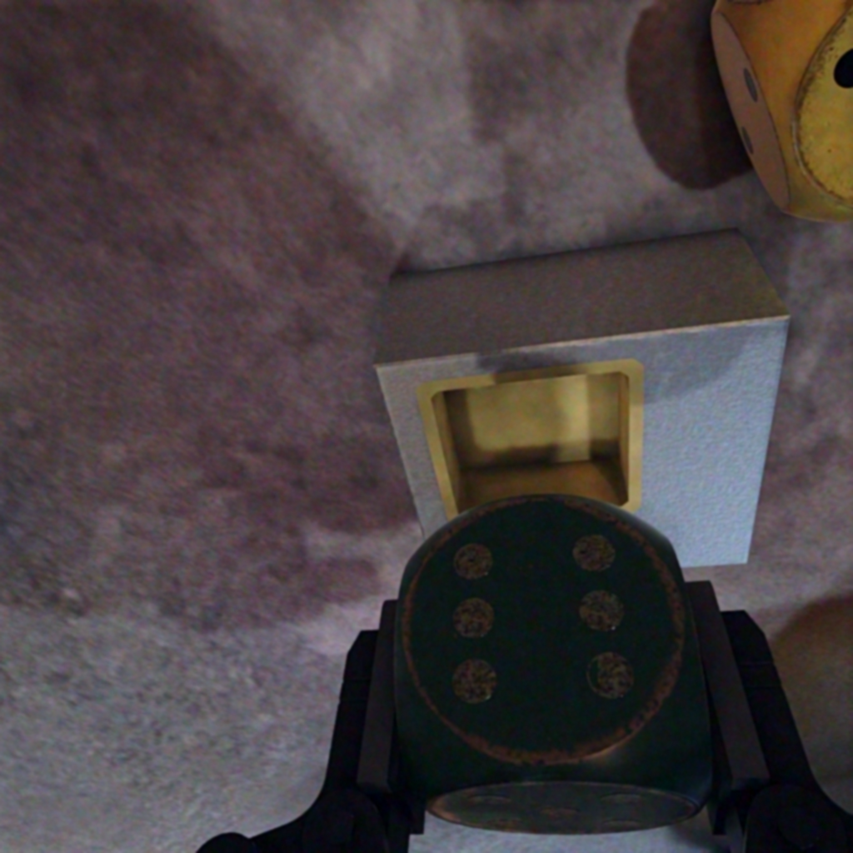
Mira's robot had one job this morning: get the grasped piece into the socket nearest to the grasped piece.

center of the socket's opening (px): x=535, y=452
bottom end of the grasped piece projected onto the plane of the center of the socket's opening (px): x=528, y=406
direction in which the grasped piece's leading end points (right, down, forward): [0.03, -0.78, 0.62]
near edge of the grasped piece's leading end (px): x=533, y=489
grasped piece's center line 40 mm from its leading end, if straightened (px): x=553, y=738
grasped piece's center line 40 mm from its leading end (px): x=554, y=752
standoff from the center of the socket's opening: 48.2 mm
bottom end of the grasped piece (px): x=539, y=551
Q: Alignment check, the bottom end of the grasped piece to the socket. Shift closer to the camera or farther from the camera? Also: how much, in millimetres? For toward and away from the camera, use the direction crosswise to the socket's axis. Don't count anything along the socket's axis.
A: farther, 17.0 mm
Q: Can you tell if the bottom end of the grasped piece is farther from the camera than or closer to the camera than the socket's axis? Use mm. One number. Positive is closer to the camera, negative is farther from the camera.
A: +17.0
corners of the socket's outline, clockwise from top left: x=428, y=391, x=629, y=369, x=629, y=506, x=458, y=520
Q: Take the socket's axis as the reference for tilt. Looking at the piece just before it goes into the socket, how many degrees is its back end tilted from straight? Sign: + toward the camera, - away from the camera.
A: -10°
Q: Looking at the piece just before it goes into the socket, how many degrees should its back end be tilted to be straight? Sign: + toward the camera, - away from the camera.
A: +10°
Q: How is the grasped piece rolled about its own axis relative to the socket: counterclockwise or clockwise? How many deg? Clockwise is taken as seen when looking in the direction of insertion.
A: counterclockwise, 1°
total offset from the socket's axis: 17.0 mm
